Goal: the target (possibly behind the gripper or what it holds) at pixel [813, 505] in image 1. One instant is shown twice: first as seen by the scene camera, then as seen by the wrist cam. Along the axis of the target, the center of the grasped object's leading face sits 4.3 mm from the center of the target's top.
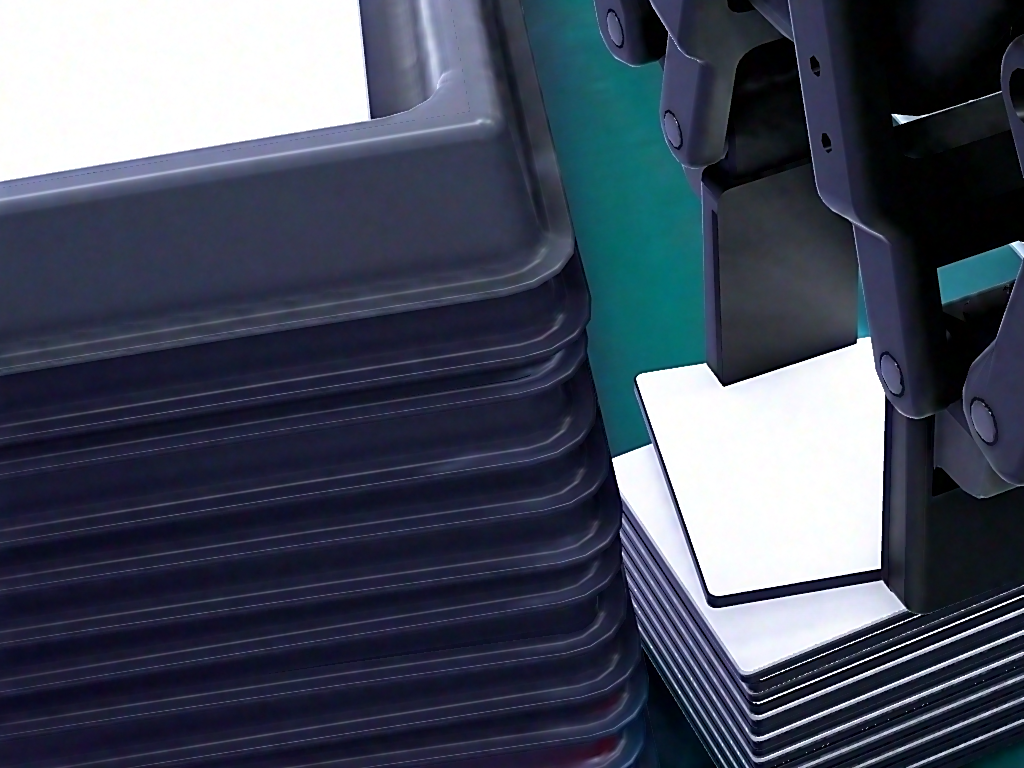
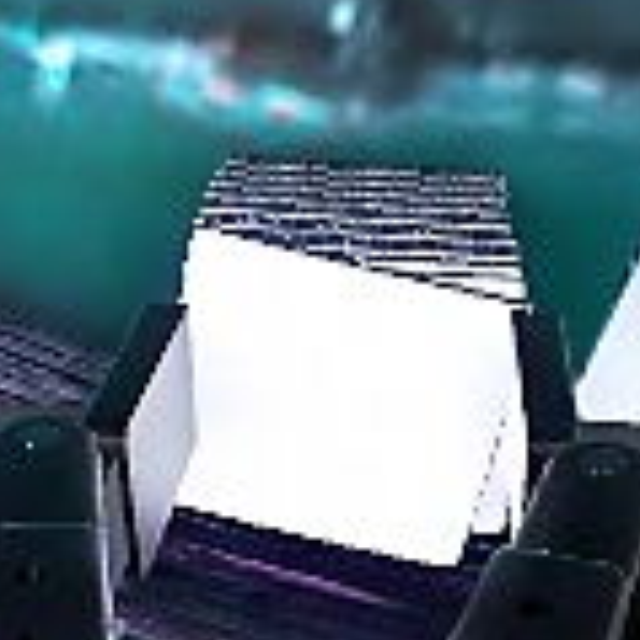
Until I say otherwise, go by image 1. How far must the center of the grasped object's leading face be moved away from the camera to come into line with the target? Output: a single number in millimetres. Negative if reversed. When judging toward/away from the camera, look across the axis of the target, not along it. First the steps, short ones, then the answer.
Image 1: leading end at (826, 466), target at (813, 505)
Image 2: leading end at (333, 403), target at (350, 408)
Let g be the gap along the axis, d the offset away from image 1's camera, and s the offset to the right in image 1
s ≈ 2.3 mm
In image 1 it looks 5.3 mm out along the axis: 0.72 g + 0.69 d = 5.3
In image 2 it looks -2.5 mm across the axis (right is positive): -0.96 d + 0.27 s = -2.5
Solving: g = 4.2 mm, d = 3.3 mm
Answer: -3.3
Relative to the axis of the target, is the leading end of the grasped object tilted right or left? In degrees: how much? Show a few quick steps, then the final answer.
Leading end at (826, 466)
10 mm back along its center line: (828, 411)
If it were straight, that would be at (821, 412)
The difference has a component of 6.2 px right
At about 7.36 px/mm, that's 6.2 / 7.36 = 0.8 mm
Its rear end leans asin(0.8 / 10) = 5° that way, so its leading end points left
Answer: Left, 5 degrees
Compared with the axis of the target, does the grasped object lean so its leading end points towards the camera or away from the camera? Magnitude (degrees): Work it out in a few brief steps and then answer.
Leading end at (826, 466)
10 mm back along its center line: (828, 411)
If it were straight, that would be at (821, 412)
The difference has a component of 0.8 px away from the camera
At about 4.83 px/mm, that's 0.8 / 4.83 = 0.2 mm
Its rear end leans asin(0.2 / 10) = 1° that way, so its leading end points towards the camera
Answer: Towards, 1 degree
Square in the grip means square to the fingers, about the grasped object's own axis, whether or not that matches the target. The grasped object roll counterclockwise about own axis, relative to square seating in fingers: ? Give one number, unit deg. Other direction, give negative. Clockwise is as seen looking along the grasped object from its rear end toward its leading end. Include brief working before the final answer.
Across its leading end, its midline runs from (668, 492) to (982, 440)
Square in the fingers, that would run from (680, 515) to (966, 418)
So it's rolled about 13° clockwise
Answer: -13
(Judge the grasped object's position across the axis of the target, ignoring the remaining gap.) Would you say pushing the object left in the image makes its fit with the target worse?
No
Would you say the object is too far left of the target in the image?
No
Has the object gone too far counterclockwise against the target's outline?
No
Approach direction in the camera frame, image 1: [0.15, 0.76, 0.64]
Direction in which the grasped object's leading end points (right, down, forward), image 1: [0.06, 0.77, 0.63]
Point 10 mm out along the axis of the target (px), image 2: (343, 446)
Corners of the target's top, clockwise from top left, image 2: (181, 259), (527, 280), (504, 535), (197, 513)
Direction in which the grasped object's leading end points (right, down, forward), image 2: [0.02, -0.19, 0.98]
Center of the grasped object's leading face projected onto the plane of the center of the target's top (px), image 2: (336, 387)
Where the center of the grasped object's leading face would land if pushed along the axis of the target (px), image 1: (828, 488)
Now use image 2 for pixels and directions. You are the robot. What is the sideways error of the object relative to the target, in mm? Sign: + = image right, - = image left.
-2.5 mm
